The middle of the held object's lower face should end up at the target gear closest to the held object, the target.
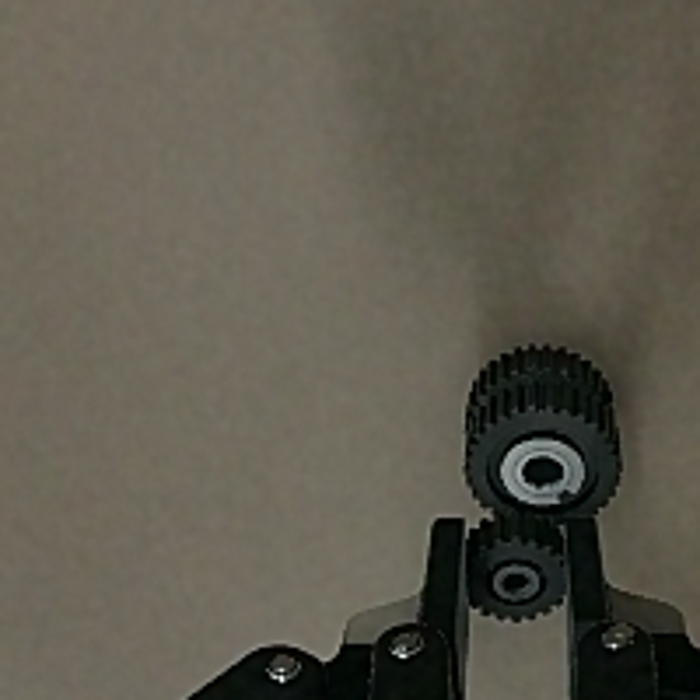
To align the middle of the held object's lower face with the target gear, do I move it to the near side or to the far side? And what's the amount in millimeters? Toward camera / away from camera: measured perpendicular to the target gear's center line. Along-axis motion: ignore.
Near side, 13.6 mm

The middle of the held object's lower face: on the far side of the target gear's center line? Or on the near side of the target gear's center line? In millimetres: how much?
Far side, 13.6 mm

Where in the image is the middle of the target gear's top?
(542, 472)

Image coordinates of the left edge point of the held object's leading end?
(459, 552)

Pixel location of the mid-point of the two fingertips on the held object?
(516, 555)

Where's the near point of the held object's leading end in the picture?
(515, 509)

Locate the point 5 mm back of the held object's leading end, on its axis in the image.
(515, 568)

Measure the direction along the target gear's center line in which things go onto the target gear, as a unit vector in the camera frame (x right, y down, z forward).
[0.01, -0.38, 0.92]

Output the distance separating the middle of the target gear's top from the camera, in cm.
19.8 cm

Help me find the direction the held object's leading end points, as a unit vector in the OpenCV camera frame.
[-0.07, -0.31, 0.95]

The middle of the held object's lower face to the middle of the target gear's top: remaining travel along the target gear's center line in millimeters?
10.1 mm

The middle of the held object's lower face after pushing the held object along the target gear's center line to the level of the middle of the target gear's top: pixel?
(516, 522)
